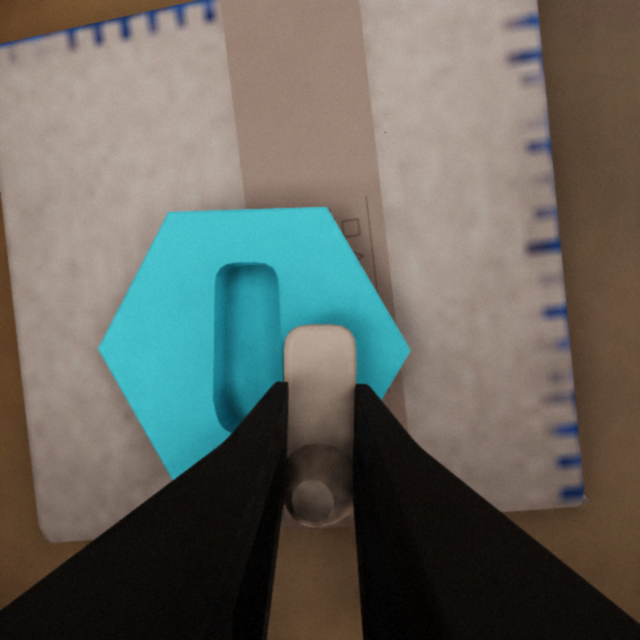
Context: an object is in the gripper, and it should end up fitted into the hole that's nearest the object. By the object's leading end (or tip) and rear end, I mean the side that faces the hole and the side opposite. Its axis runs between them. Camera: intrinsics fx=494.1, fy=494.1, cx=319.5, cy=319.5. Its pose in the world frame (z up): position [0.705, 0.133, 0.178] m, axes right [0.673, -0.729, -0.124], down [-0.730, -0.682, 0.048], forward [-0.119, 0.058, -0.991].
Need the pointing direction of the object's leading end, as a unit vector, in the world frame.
[-0.03, -0.03, -1.00]
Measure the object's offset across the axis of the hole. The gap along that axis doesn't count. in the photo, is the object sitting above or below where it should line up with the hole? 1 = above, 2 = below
2
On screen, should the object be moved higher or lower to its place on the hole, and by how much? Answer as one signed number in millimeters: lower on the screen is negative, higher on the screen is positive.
+15.7 mm
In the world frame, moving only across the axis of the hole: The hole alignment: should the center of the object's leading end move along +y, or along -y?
+y
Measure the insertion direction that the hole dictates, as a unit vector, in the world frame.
[0.00, 0.00, -1.00]
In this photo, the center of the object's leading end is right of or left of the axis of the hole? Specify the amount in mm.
21.7 mm right
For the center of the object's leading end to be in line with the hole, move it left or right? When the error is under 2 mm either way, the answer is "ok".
Left
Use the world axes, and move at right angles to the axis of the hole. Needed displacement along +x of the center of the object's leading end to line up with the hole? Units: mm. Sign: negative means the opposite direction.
-3.2
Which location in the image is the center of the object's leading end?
x=322, y=417
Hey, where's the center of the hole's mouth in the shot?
x=247, y=349
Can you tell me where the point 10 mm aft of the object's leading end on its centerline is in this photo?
x=317, y=426
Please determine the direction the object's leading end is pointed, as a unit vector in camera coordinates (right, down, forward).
[0.12, 0.00, 0.99]
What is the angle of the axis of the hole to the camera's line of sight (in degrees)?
17
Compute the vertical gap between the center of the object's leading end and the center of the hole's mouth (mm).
9.3
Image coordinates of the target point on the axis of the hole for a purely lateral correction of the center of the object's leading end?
x=237, y=353
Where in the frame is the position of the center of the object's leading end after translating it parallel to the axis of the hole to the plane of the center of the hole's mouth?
x=326, y=409
